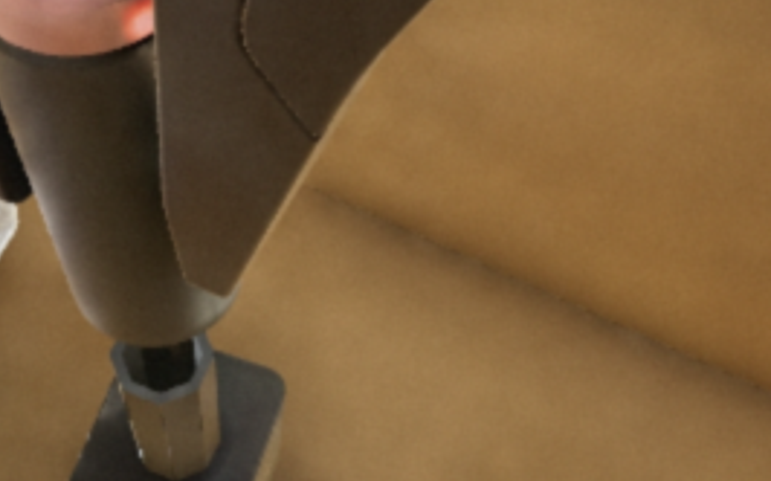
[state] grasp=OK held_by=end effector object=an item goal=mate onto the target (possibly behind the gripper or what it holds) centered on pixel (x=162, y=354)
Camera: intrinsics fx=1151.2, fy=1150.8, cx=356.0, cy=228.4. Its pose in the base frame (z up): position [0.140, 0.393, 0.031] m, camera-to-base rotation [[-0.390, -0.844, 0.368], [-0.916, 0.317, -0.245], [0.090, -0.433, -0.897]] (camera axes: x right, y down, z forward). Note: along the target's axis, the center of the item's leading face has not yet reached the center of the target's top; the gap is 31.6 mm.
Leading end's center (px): [157, 268]
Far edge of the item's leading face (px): [145, 196]
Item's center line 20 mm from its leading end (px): [129, 157]
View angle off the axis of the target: 19.8 degrees
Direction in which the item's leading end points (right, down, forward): [-0.03, 0.50, 0.87]
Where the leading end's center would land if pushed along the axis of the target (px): [174, 370]
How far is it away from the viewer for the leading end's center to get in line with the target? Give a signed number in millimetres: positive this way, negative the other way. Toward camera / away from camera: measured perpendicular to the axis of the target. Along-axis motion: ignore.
2.3
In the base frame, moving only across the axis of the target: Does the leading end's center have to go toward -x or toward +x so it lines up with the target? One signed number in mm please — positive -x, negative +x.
-2.5
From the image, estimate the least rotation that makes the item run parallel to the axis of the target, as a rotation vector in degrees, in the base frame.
[1, -5, 0]
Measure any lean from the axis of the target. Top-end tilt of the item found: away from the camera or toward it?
The top end is tilted 4.8° away from the camera.
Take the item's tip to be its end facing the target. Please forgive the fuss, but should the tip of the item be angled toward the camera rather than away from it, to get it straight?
No
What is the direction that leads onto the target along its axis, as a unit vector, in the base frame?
[0.00, 0.00, -1.00]
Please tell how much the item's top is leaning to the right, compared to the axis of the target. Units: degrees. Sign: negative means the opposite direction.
-2.3
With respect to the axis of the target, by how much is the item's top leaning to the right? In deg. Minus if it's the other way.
-2.3
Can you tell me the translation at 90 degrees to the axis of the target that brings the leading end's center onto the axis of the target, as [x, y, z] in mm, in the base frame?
[2.5, 0.7, 0.0]
